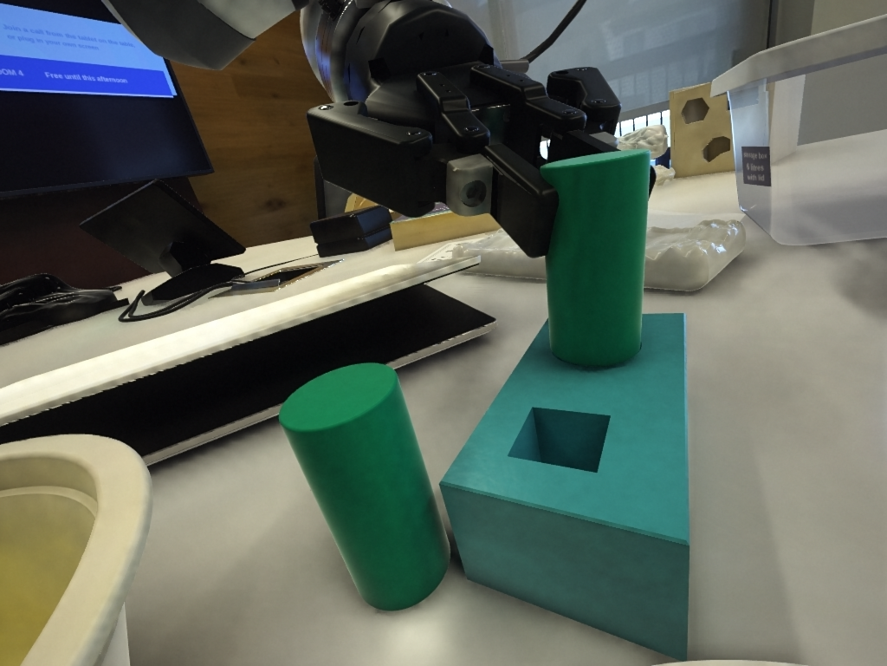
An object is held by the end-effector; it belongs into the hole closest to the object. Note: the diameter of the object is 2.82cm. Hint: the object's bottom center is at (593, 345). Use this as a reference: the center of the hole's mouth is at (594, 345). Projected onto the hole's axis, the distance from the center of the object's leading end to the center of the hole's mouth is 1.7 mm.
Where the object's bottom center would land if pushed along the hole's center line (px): (593, 349)
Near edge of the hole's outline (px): (596, 366)
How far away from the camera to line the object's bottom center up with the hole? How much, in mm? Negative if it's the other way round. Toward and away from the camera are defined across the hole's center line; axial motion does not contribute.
3.1
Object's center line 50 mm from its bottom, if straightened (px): (580, 191)
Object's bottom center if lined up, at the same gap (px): (594, 340)
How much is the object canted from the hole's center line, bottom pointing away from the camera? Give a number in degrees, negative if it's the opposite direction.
2
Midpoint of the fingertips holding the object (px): (593, 215)
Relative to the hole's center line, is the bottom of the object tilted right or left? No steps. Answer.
Left
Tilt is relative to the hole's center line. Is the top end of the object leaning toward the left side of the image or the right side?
Right side
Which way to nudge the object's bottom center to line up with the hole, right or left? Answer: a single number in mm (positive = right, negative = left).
0.3
